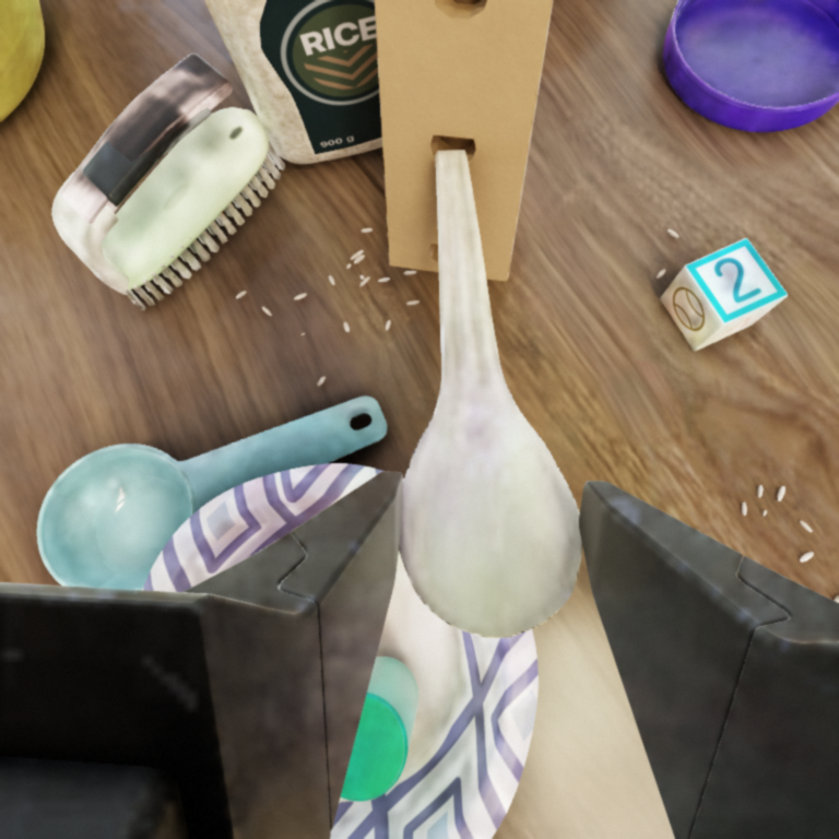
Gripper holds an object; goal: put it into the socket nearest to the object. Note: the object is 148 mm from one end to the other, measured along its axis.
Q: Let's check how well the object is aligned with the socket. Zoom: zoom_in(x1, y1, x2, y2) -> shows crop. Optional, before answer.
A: zoom_in(360, 110, 510, 260)
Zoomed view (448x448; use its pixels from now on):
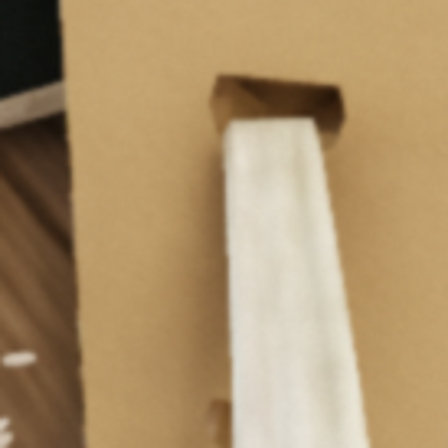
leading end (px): [270, 133]
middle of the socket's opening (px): [276, 121]
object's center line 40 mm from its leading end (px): [296, 385]
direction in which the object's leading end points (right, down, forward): [-0.03, -0.85, 0.52]
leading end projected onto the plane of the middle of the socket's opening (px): [275, 120]

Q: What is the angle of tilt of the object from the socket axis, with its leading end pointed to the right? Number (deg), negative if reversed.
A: -15

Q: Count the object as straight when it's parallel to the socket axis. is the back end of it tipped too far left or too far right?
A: right

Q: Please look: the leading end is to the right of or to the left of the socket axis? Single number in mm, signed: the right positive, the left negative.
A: -0.2

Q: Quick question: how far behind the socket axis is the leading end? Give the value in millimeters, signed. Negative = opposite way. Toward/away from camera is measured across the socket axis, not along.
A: 0.0

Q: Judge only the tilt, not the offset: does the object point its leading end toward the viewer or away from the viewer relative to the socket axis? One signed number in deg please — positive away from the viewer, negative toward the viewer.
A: -1
